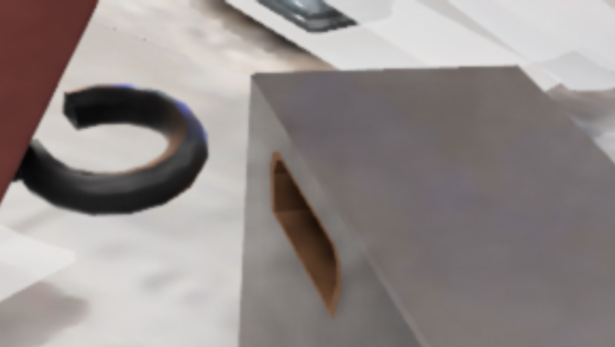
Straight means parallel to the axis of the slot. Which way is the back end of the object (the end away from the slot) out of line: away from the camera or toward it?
Away from the camera
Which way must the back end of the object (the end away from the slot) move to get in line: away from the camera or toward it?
Toward it
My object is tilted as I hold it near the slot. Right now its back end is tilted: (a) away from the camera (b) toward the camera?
a
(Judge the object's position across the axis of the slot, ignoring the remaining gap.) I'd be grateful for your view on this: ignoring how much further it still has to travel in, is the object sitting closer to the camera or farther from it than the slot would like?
farther
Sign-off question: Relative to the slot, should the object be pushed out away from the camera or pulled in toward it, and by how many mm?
In toward the camera, 9.5 mm
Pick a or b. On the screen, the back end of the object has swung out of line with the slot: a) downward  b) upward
a
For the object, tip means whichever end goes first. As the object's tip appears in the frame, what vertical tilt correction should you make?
Tip tilted down
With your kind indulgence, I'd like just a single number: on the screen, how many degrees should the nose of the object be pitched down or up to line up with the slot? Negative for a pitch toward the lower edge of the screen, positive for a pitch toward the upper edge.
-6°
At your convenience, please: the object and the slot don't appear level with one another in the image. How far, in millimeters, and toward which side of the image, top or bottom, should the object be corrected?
Toward the bottom, 10.7 mm
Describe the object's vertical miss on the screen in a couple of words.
Too far up
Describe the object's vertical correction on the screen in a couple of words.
Move it down
